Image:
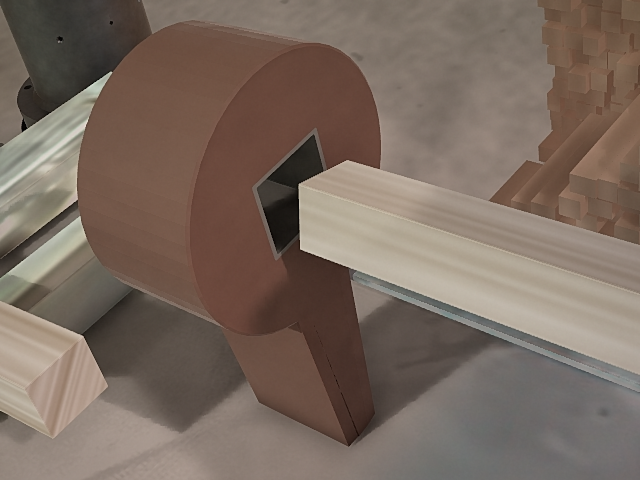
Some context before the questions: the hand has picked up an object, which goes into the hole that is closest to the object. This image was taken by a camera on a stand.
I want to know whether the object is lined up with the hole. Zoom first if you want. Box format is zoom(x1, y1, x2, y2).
zoom(190, 30, 570, 410)
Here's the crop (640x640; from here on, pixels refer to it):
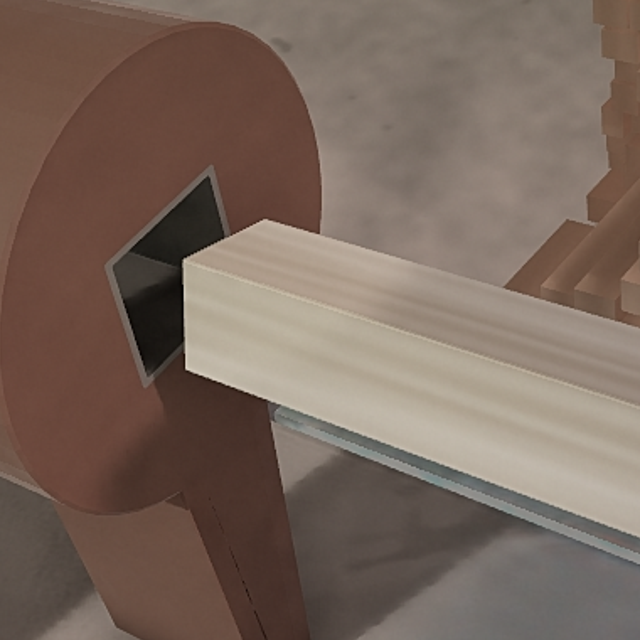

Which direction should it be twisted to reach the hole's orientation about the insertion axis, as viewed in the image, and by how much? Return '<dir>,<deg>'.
counterclockwise,18

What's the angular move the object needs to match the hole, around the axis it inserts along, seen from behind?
18 degrees counterclockwise

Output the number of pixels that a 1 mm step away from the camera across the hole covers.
4.2

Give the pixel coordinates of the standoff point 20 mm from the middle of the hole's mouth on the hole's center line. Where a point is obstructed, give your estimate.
(292, 313)

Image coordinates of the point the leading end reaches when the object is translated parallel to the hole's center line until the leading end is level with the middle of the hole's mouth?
(178, 278)

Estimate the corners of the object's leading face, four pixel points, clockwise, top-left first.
(181, 259), (264, 217), (264, 324), (184, 370)

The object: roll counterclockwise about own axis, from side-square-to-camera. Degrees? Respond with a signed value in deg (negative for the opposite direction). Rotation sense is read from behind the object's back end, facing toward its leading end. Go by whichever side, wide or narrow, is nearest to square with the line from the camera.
+31

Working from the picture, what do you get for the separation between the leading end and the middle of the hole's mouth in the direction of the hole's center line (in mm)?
8 mm

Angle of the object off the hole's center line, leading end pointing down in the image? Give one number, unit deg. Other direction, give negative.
0

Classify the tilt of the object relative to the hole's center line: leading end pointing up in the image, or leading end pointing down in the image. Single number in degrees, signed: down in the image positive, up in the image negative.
0

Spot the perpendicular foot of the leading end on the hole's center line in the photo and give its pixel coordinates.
(224, 291)

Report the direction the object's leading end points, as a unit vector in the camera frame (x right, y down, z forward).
[-0.78, -0.28, 0.56]

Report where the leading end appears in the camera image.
(224, 293)

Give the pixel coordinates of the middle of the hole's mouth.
(178, 276)

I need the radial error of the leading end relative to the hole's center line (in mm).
0 mm
